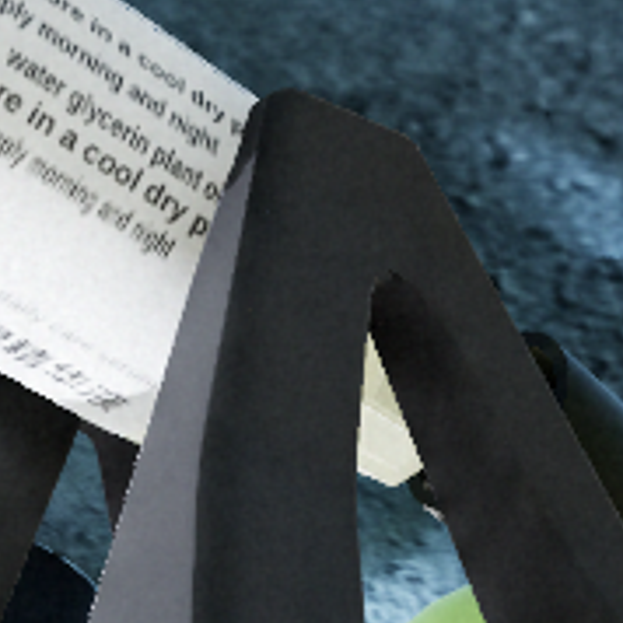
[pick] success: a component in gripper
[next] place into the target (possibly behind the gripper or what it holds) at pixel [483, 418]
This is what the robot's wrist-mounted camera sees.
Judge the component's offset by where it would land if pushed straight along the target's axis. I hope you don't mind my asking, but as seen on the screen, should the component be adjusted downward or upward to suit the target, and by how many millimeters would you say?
Upward, 3.4 mm
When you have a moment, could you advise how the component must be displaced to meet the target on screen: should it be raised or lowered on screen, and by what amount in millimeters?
Raised, 3.4 mm
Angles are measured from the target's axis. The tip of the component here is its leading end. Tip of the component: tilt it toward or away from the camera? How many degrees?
Toward, 5.8°
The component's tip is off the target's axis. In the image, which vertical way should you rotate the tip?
Down
